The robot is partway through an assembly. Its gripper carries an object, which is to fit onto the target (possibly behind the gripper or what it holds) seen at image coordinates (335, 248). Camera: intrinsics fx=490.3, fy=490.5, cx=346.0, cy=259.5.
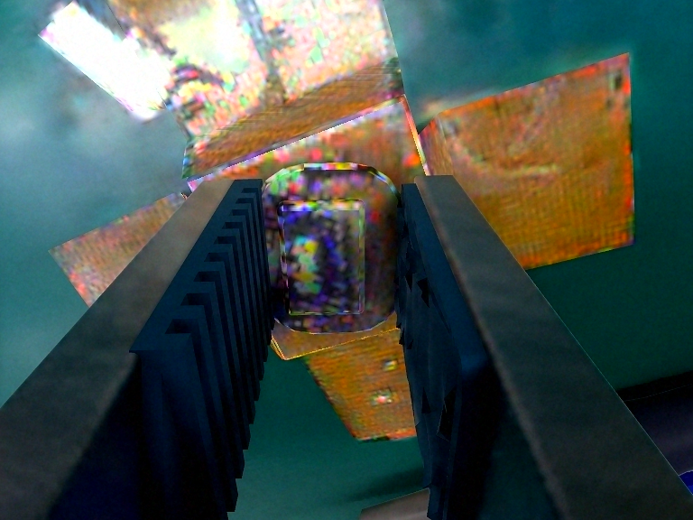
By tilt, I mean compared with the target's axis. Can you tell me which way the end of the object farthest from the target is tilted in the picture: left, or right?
Right

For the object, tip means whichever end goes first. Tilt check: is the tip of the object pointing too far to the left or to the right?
left

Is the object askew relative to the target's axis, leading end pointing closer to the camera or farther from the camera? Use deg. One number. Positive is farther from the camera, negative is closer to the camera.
+2

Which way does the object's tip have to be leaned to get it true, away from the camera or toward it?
Toward

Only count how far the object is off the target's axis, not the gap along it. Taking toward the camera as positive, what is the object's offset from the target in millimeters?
9.9 mm

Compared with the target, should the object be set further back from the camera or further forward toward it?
Further back
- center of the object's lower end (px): (330, 253)
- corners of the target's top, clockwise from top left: (179, 178), (406, 91), (475, 310), (283, 364)
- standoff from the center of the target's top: 21.9 mm
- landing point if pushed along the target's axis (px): (338, 202)
